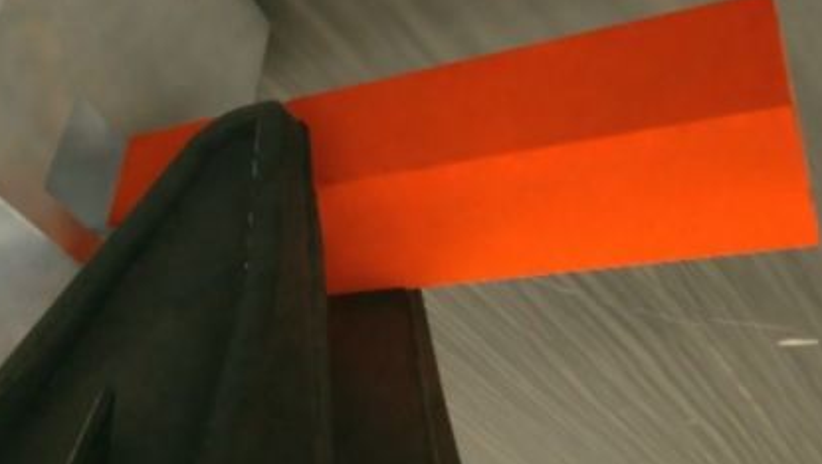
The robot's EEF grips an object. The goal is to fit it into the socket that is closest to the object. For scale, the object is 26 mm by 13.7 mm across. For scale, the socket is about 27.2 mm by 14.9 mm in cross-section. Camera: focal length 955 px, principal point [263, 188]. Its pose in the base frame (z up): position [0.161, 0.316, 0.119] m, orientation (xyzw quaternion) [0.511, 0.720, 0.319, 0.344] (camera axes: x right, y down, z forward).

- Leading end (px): [174, 227]
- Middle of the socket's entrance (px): [125, 200]
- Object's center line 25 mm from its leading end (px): [334, 200]
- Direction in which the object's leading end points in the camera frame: [-0.85, 0.15, 0.50]
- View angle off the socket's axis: 52°
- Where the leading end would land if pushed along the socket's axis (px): [166, 228]
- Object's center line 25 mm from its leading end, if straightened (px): [335, 199]
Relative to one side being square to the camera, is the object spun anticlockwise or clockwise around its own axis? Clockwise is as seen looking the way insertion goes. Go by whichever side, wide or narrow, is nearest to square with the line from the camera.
Clockwise
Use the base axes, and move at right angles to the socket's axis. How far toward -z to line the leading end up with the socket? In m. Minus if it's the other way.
-0.0015
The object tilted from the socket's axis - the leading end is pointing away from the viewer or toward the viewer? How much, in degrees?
1° away
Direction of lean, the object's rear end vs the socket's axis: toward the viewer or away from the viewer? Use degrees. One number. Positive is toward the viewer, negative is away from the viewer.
1
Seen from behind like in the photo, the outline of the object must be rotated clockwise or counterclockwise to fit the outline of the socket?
clockwise
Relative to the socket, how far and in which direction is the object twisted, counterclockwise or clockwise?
It's twisted 4° counterclockwise.
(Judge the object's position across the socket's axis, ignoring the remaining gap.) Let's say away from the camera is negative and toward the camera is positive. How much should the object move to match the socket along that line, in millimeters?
+8.1 mm
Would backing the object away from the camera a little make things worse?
Yes
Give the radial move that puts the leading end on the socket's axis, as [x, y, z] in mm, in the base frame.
[-6.6, -6.4, 1.5]
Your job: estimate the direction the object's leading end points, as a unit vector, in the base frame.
[0.70, -0.72, -0.02]
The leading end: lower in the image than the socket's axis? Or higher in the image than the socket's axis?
Lower
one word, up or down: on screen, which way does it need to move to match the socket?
up
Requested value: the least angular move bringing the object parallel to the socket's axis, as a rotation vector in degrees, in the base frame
[-1, -1, -1]
